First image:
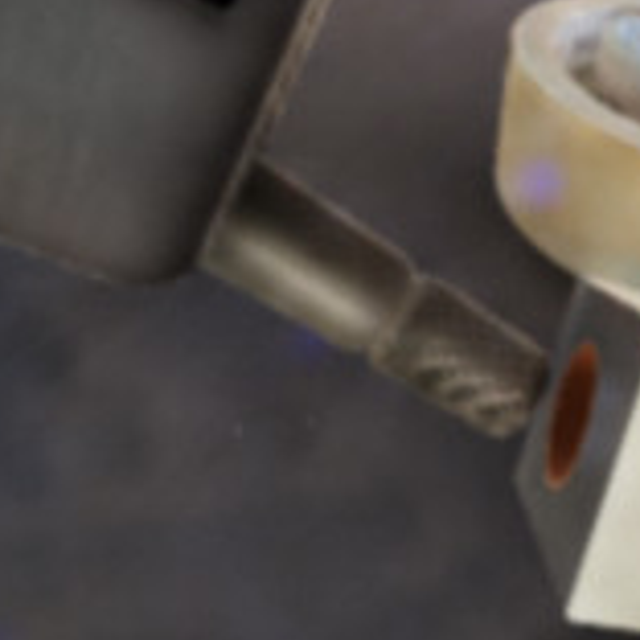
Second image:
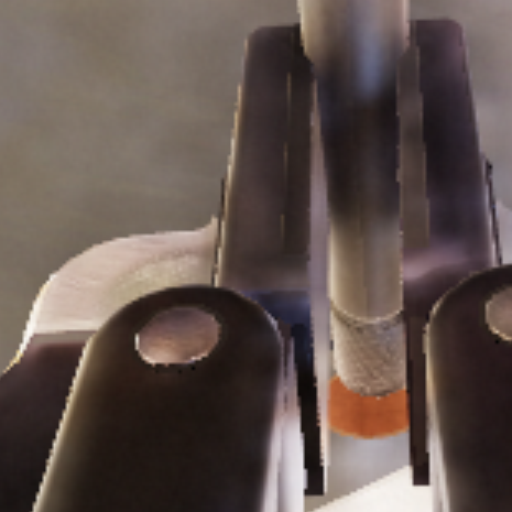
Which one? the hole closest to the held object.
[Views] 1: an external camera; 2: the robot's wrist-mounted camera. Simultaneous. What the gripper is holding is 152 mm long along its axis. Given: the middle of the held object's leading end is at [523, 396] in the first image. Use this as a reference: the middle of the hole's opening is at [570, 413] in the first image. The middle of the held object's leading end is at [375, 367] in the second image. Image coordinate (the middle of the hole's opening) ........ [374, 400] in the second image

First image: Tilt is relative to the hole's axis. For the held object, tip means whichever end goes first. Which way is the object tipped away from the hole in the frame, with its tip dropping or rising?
dropping

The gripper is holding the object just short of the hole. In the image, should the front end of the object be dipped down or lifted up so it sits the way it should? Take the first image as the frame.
up

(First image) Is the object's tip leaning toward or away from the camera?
It's leaning away from the camera.

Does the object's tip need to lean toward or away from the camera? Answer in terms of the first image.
It needs to lean toward the camera.
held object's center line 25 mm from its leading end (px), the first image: [268, 233]
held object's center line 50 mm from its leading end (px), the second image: [356, 48]
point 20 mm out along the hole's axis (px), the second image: [363, 249]
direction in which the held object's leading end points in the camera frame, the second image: [-0.01, 0.74, 0.67]
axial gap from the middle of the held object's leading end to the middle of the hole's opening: 4.6 mm
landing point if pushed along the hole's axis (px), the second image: [378, 401]
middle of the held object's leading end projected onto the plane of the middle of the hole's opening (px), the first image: [571, 408]

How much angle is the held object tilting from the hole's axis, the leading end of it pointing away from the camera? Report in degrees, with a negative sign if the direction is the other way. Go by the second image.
+22

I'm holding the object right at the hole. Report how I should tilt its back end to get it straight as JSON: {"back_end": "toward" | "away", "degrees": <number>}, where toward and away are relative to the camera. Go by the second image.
{"back_end": "away", "degrees": 22}
